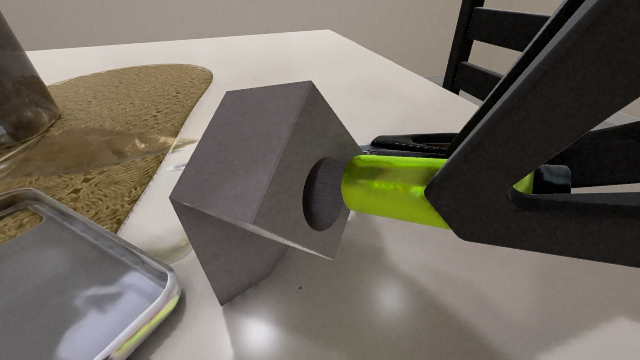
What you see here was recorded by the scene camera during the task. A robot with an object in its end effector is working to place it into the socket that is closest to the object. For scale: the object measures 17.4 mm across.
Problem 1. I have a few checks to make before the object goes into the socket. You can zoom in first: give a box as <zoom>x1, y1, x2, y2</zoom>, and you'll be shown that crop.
<zoom>270, 100, 440, 270</zoom>
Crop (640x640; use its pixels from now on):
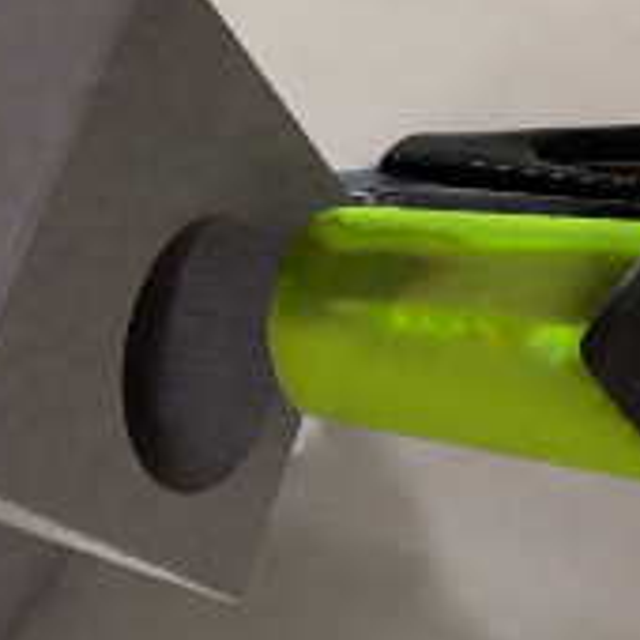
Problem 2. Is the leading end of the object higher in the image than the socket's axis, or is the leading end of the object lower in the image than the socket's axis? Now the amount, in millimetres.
Higher, 5 mm
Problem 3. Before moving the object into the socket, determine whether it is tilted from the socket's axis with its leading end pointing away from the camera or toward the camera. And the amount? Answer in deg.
0°
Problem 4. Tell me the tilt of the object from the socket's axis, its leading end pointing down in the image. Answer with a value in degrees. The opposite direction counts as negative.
1
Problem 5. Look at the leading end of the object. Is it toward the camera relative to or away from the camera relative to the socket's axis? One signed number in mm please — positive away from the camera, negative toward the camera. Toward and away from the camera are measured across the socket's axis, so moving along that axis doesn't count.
9
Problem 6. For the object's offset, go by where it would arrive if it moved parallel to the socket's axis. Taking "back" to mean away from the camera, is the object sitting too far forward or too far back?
too far back
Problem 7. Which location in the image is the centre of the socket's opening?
[213, 354]
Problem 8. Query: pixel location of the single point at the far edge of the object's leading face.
[361, 320]
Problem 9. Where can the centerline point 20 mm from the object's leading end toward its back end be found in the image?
[566, 342]
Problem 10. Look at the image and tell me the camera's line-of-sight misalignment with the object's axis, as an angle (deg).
61°
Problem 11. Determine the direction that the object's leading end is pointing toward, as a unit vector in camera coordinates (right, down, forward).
[-0.80, -0.10, 0.59]
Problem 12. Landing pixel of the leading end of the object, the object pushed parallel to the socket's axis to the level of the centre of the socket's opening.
[283, 306]
